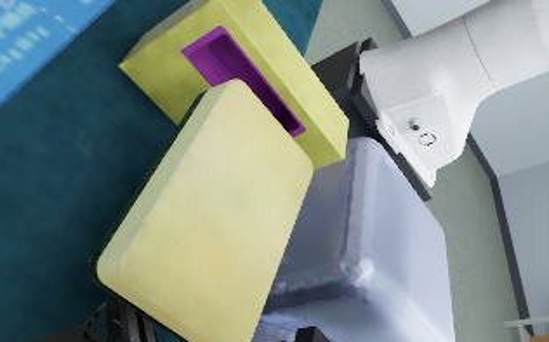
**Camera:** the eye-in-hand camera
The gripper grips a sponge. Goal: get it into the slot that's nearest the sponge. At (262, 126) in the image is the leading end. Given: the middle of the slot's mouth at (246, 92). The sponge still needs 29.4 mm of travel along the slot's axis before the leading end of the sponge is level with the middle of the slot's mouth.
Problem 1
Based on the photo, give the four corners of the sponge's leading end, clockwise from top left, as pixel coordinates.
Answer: (207, 90), (241, 76), (314, 161), (279, 168)

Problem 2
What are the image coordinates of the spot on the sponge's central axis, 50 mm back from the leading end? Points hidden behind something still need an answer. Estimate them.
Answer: (225, 200)

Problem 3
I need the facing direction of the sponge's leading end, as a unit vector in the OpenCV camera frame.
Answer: [0.35, -0.73, 0.59]

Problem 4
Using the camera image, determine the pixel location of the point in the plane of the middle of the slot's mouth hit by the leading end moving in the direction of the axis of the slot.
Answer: (272, 96)

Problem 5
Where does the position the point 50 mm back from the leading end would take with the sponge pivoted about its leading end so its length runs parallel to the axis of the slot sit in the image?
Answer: (239, 194)

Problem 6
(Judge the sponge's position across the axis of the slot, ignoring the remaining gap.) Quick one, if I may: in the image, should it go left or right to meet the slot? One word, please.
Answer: left

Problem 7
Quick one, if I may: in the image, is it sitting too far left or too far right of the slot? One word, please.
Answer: right

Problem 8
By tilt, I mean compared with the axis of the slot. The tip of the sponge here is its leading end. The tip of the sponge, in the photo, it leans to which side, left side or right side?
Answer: right

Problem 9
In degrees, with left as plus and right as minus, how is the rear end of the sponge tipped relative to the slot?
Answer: +6°

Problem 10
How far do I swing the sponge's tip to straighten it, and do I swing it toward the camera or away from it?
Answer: 11°, away from the camera

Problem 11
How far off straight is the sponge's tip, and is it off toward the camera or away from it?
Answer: 11°, toward the camera

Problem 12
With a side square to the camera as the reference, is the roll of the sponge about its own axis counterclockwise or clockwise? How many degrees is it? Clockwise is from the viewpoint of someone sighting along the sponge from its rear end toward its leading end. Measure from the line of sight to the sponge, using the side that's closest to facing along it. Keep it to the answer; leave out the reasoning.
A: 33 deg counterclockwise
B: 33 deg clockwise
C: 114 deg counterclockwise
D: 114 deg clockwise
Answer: B
